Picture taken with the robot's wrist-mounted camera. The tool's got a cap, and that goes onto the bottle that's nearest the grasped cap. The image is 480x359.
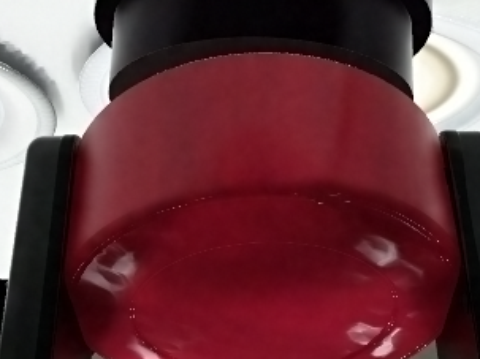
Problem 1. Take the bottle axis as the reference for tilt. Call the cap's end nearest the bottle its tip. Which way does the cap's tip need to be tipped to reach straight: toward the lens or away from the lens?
Toward the lens, by 19.7°.

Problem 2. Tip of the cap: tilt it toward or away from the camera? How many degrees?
Toward, 19.7°

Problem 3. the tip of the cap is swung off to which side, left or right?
left
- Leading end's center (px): (259, 180)
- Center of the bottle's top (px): (261, 105)
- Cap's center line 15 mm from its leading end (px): (262, 274)
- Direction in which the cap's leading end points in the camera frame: [-0.03, -0.79, 0.61]
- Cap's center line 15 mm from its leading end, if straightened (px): (256, 289)
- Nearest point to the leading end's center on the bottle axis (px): (259, 180)
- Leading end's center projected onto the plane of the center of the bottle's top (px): (261, 105)
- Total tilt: 19.9°
